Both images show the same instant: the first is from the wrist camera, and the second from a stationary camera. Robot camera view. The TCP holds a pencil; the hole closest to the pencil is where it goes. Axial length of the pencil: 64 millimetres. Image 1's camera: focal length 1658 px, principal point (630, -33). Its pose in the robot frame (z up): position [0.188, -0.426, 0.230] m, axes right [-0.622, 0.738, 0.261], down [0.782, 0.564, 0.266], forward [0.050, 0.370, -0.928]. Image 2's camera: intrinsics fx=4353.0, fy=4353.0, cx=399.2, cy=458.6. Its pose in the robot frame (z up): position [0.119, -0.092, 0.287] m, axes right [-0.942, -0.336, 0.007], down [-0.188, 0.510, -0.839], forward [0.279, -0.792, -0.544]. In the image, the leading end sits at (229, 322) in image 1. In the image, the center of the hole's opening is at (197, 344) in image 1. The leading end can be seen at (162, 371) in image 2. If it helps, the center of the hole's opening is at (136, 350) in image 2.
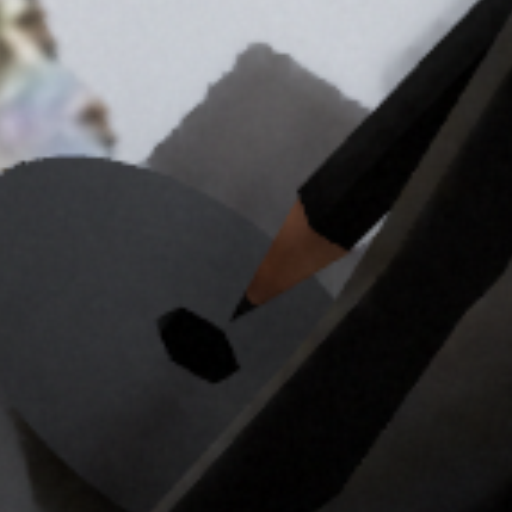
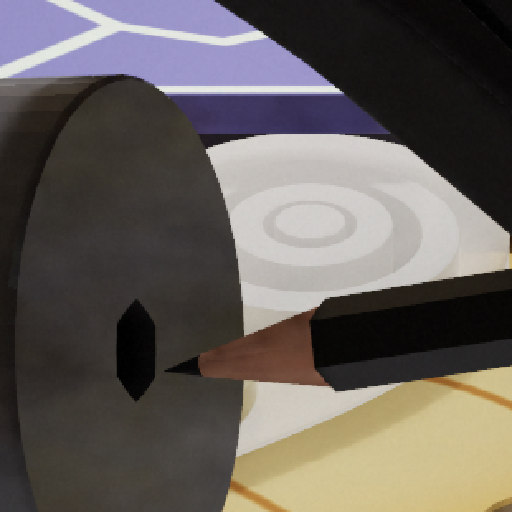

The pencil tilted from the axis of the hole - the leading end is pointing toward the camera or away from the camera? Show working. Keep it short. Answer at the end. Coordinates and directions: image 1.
Leading end at (229, 322)
30 mm back along its center line: (435, 111)
If it were straight, that would be at (439, 84)
The difference has a component of 19.3 px toward the camera
At about 4.5 px/mm, that's 19.3 / 4.5 = 4.3 mm
Its rear end leans asin(4.3 / 30) = 8° that way, so its leading end points away from the camera
Answer: Away
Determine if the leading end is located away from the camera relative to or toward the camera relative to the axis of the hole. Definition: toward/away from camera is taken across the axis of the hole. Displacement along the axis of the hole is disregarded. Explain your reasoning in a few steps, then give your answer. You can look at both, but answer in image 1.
Image 1: leading end at (229, 322), hole at (197, 344)
Image 2: leading end at (162, 371), hole at (136, 350)
Let g be the gap along the axis, d the offset away from image 1's camera, and s the offset to the right in image 1
s ≈ 0.8 mm
In image 1 it looks 3.2 mm out along the axis: 0.84 g + 0.54 d = 3.2
In image 2 it looks 1.8 mm across the axis (down is positive): 0.99 d + 0.17 s = 1.8
Solving: g = 2.7 mm, d = 1.7 mm
Answer: Away
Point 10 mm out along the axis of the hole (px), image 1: (265, 267)
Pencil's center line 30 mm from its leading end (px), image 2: (482, 321)
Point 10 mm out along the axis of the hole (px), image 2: (244, 350)
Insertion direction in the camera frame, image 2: [-0.93, -0.01, 0.37]
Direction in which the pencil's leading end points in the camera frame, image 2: [-0.90, 0.13, 0.43]
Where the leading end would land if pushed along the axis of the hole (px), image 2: (133, 371)
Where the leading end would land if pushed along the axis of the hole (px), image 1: (211, 342)
